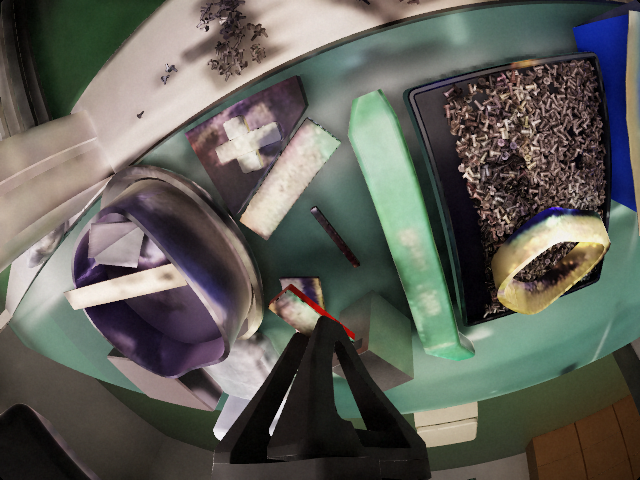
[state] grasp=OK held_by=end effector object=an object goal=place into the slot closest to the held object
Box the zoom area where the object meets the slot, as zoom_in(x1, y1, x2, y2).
zoom_in(250, 230, 410, 390)
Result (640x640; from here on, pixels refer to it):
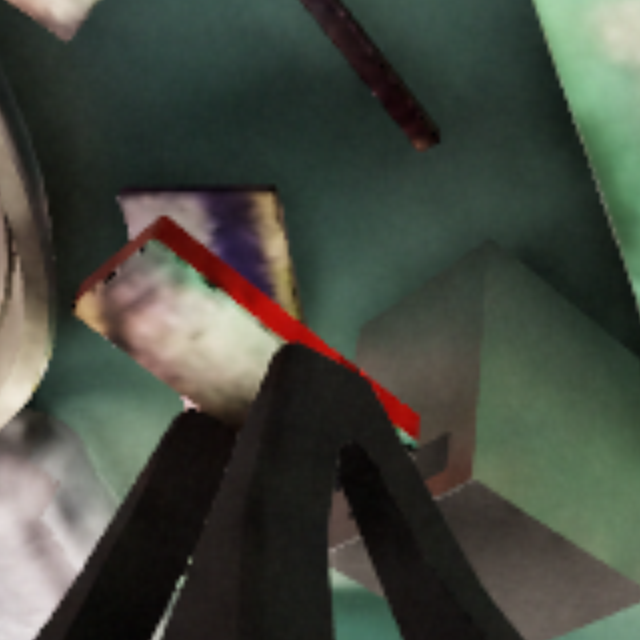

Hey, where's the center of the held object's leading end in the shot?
[373, 459]

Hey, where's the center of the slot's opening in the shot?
[398, 477]

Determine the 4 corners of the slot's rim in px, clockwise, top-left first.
[354, 483], [450, 430], [446, 469], [348, 520]

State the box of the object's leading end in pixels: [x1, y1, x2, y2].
[325, 415, 423, 500]

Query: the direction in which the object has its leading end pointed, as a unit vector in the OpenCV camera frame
[0.73, 0.65, 0.21]

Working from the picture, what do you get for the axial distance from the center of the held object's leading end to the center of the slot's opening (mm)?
4.1

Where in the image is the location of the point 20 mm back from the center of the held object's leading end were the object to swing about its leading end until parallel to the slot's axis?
[266, 386]

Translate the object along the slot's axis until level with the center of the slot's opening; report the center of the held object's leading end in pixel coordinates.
[393, 472]

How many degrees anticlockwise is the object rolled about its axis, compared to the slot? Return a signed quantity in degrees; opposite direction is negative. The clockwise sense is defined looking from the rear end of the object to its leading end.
3

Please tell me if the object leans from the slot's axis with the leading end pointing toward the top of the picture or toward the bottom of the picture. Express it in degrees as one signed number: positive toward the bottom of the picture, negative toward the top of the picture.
2

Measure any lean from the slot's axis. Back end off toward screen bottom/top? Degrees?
Toward screen top, 2°

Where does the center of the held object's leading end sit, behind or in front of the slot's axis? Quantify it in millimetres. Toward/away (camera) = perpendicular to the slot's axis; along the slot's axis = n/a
1.7 mm behind
